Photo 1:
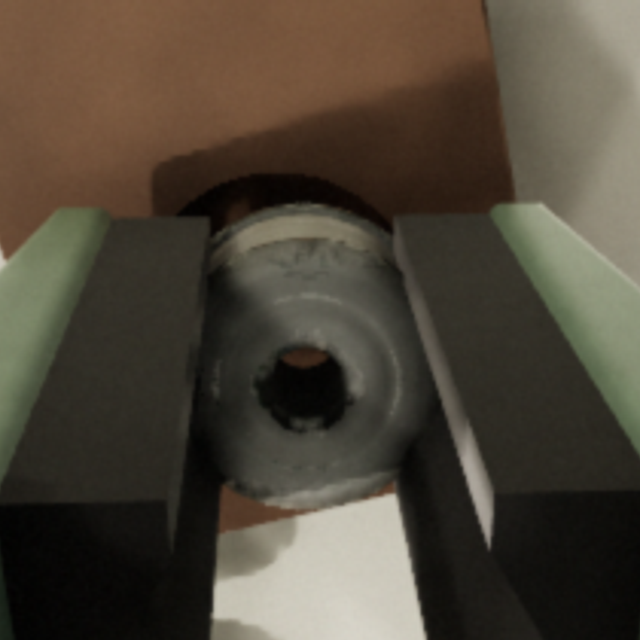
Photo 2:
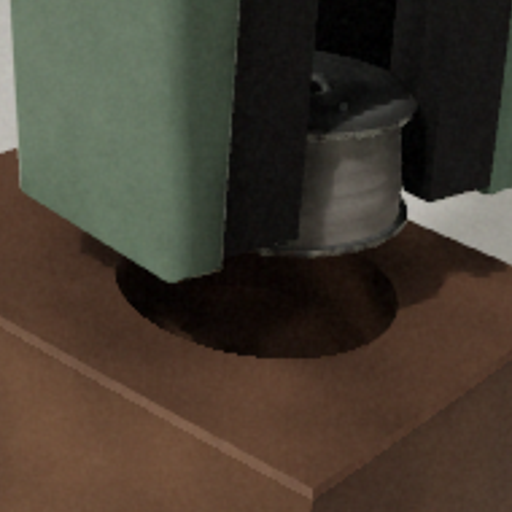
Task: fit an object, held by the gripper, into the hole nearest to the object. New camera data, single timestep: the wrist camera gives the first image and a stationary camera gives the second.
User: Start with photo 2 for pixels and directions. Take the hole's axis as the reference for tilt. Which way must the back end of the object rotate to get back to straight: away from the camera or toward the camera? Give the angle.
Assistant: Toward the camera, 3°
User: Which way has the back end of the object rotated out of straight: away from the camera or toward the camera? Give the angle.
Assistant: Away from the camera, 3°
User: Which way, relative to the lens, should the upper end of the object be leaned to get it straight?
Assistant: Toward the lens
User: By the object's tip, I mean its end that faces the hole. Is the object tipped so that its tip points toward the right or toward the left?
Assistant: Its tip points toward the right.
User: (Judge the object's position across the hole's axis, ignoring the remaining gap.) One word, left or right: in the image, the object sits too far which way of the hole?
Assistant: right
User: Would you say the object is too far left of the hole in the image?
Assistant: No
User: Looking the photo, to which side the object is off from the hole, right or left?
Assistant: Right
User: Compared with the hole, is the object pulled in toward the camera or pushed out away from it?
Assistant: Pushed out
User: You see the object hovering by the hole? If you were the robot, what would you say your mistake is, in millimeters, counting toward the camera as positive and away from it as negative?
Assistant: -1.8 mm
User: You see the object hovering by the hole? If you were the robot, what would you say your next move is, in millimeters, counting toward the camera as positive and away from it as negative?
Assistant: +1.8 mm
